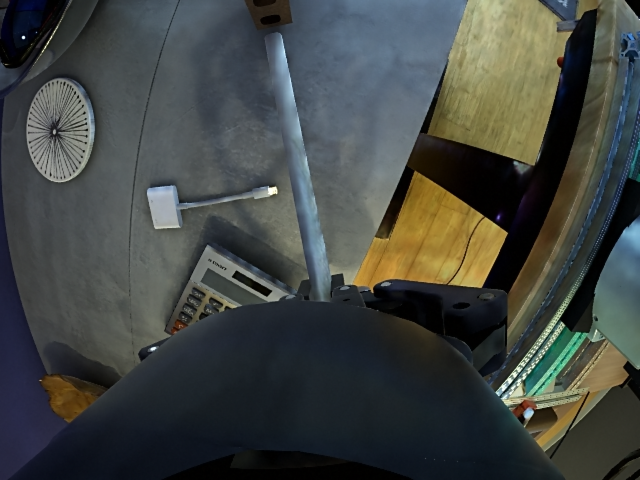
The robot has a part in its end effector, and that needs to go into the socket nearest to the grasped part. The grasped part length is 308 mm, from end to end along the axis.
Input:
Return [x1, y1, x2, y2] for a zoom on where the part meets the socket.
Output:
[220, 0, 320, 100]
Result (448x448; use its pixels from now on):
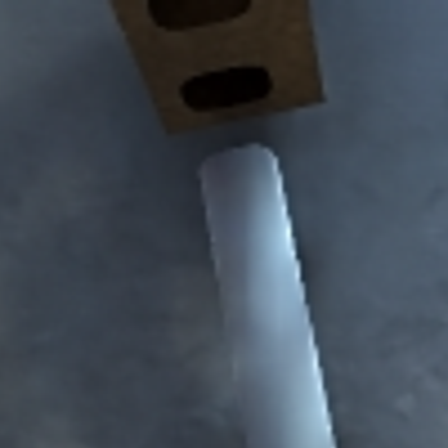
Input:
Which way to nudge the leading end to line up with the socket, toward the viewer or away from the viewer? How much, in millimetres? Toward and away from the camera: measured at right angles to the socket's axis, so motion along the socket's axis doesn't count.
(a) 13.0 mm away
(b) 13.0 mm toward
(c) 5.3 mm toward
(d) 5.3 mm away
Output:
c
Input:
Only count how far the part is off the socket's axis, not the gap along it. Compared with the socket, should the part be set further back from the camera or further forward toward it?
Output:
Further forward
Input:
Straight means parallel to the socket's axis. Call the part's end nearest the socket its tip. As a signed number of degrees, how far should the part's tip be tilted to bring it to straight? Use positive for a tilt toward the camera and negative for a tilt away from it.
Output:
+9°
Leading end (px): [237, 162]
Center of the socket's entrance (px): [226, 88]
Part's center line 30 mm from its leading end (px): [269, 329]
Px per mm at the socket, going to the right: 7.1
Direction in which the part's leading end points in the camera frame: [-0.20, -0.98, -0.06]
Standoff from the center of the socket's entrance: 10.2 mm
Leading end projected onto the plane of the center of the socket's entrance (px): [227, 106]
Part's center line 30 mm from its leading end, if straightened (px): [270, 342]
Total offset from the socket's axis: 5.3 mm
